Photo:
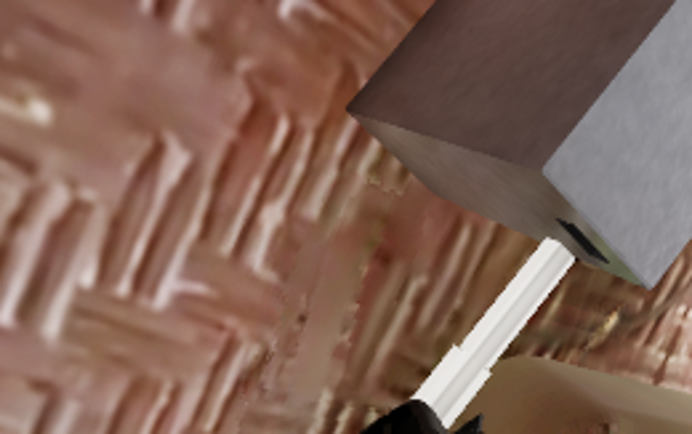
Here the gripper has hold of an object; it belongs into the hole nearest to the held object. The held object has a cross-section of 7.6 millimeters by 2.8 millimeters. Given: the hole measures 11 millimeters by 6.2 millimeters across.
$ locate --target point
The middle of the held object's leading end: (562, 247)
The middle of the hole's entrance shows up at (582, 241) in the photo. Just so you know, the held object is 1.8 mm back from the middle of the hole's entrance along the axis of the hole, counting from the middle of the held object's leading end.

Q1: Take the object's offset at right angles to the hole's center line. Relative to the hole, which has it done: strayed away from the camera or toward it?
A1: away
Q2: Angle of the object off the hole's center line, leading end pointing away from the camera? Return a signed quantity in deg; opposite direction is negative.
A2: -1
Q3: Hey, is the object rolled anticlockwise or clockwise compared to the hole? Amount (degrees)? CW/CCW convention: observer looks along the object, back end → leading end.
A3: Unclear from this view: probably between 16 degrees clockwise and 12 degrees anticlockwise. A closer look or another angle would help.
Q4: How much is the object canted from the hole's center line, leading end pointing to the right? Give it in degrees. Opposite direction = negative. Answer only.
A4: 0
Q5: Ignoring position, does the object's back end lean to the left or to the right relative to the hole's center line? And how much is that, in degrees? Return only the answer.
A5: 0 degrees
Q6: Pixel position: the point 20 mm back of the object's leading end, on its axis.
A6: (488, 340)
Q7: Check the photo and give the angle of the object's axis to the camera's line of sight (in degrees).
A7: 80
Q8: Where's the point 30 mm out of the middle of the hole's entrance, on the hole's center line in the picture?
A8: (467, 388)
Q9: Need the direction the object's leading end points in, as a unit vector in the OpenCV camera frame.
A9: [0.62, -0.78, 0.10]
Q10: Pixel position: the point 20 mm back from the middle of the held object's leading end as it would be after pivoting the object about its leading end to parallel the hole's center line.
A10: (488, 341)
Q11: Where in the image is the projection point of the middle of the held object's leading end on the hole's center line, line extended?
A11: (575, 249)
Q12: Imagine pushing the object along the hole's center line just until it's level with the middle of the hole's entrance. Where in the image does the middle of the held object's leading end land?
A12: (568, 239)
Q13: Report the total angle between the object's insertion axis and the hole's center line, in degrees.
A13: 1
